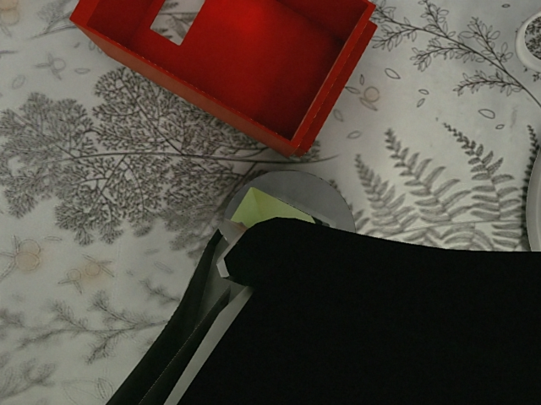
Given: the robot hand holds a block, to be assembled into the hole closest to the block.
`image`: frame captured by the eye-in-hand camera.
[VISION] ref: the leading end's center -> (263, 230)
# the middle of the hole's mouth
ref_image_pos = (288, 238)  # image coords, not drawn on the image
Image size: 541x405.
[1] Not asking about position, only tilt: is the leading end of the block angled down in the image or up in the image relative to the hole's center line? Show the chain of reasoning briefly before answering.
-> Leading end at (263, 230)
10 mm back along its center line: (268, 245)
If it were straight, that would be at (264, 233)
The difference has a component of 12.0 px down in the image
At about 3.1 px/mm, that's 12.0 / 3.1 = 3.9 mm
Its back end leans asin(3.9 / 10) = 23° that way, so its leading end points up in the image
Answer: Up
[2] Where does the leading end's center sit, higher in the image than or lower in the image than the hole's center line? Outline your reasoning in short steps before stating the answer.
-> Leading end at (263, 230), hole at (288, 238)
Gap along the axis ≈ 21.6 mm
Pushed straight in, it lands at (262, 224)
Its miss has a component of 14.4 px up in the image
Scale that way ≈ 2.4 px/mm
Offset = 14.4 / 2.4 = 6.0 mm
Answer: Higher
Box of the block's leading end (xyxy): [214, 185, 312, 269]
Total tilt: 24°
